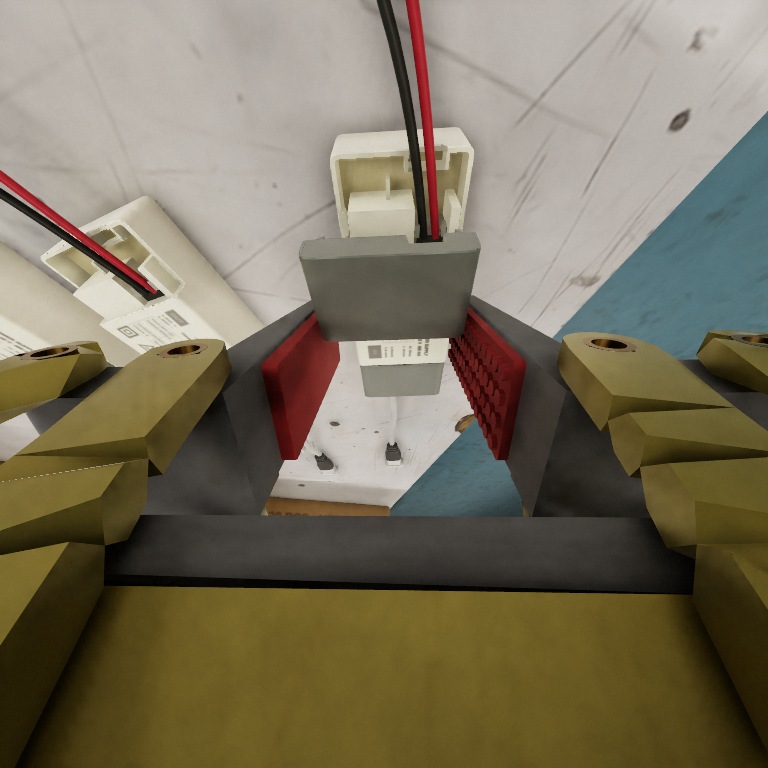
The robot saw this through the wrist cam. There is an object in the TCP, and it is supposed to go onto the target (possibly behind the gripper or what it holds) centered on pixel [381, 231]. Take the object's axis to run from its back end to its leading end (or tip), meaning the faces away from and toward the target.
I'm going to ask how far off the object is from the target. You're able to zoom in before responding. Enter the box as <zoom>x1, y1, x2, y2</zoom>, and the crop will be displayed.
<zoom>290, 130, 510, 350</zoom>
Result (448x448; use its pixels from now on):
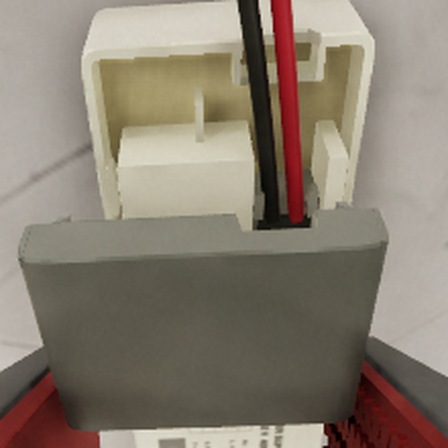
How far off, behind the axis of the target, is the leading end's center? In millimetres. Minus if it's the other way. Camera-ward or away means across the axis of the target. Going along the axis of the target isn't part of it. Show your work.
Leading end at (204, 284), target at (186, 207)
Gap along the axis ≈ 15.9 mm
Pushed straight on, it lands at (201, 227)
Its miss has a component of 20.9 px away from the viewer
Scale that way ≈ 6.56 px/mm
Offset = 20.9 / 6.56 = 3.2 mm
Answer: +3.2
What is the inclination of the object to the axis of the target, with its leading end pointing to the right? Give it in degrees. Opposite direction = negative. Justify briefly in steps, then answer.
Leading end at (204, 284)
10 mm back along its center line: (204, 327)
If it were straight, that would be at (206, 327)
The difference has a component of 1.7 px to the left
At about 7.78 px/mm, that's 1.7 / 7.78 = 0.2 mm
Its back end leans asin(0.2 / 10) = 1° that way, so its leading end points to the right
Answer: +1
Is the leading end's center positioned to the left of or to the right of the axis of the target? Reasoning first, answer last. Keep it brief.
Leading end at (204, 284), target at (186, 207)
Gap along the axis ≈ 15.9 mm
Pushed straight on, it lands at (201, 227)
Its miss has a component of 14.3 px to the right
Scale that way ≈ 6.55 px/mm
Offset = 14.3 / 6.55 = 2.2 mm
Answer: Right
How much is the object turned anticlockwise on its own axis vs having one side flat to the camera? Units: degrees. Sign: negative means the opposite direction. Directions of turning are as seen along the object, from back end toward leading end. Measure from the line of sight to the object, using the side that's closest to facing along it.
+2
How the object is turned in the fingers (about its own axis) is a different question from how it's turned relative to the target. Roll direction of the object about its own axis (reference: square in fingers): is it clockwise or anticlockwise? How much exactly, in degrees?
Anticlockwise, 1°
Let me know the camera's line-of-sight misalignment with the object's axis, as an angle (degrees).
31°
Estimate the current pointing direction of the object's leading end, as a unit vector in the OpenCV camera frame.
[0.01, -0.79, 0.62]
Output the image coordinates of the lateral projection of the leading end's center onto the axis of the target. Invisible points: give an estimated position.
(187, 263)
